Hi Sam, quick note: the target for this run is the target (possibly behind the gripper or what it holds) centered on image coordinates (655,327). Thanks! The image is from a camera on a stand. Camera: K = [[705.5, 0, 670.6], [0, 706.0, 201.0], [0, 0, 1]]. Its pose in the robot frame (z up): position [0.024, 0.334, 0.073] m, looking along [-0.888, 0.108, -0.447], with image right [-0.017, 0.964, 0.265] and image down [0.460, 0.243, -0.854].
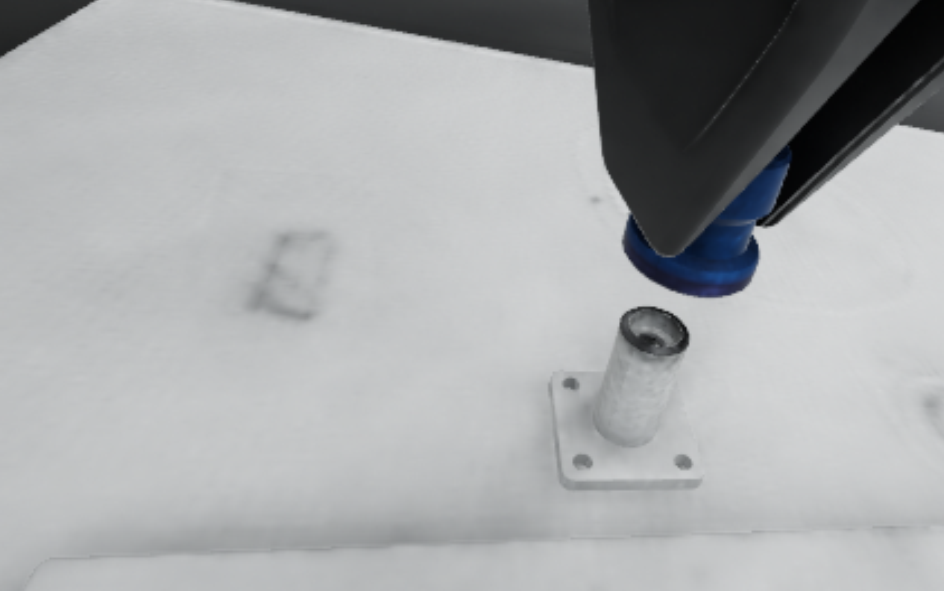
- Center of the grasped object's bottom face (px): (687, 258)
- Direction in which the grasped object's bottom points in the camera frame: [-0.25, 0.85, 0.46]
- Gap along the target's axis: 11 mm
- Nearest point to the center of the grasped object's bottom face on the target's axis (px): (682, 248)
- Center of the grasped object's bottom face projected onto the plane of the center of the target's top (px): (660, 338)

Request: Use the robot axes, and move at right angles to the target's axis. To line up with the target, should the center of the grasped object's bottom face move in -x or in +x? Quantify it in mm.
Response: 2 mm -x

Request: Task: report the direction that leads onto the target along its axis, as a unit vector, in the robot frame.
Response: [0.00, 0.00, -1.00]

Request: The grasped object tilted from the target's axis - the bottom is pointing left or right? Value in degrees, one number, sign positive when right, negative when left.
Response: 1

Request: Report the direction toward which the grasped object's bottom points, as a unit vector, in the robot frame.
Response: [-0.01, 0.01, -1.00]

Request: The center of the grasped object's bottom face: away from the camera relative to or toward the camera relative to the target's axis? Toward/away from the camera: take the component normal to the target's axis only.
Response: Toward

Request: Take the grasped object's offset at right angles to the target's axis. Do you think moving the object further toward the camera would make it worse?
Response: Yes

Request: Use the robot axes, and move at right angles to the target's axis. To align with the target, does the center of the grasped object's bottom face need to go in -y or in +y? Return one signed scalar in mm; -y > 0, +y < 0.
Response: 1
